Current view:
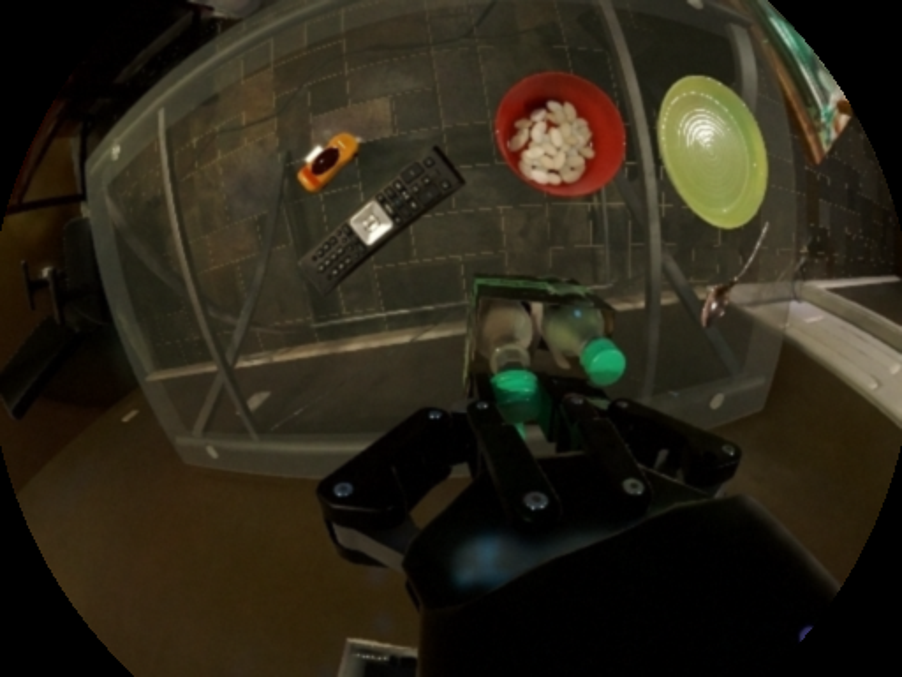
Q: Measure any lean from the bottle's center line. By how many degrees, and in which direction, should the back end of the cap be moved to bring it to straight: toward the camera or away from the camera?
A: 26.7°, toward the camera

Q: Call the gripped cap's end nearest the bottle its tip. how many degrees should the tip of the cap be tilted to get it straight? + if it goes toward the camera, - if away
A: -26.7°

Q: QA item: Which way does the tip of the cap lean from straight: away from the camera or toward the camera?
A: The tip leans 26.7° toward the camera.

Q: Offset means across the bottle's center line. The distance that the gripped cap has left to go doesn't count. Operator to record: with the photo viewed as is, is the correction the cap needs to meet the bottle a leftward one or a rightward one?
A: Rightward

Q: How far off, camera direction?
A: 11.0 mm too close to the camera.

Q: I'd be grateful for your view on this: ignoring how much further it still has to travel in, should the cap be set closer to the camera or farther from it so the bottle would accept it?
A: farther
